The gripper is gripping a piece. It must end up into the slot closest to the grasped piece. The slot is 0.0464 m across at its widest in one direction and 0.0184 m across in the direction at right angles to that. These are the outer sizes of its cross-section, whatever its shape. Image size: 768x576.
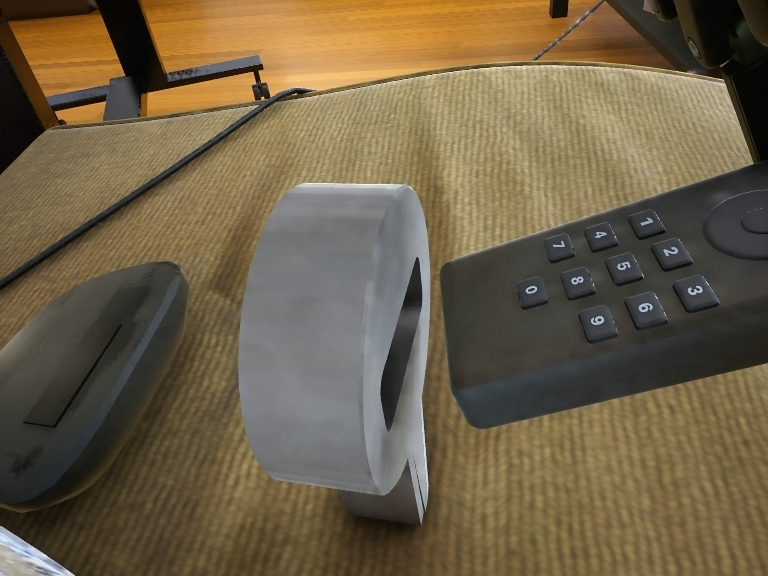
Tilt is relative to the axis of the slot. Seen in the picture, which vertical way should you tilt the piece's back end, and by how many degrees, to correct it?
Down, 20°
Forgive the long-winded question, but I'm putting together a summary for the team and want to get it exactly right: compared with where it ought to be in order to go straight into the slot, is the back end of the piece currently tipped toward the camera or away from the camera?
Toward
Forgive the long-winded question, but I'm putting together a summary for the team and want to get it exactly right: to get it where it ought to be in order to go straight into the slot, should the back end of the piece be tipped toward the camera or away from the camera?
Away
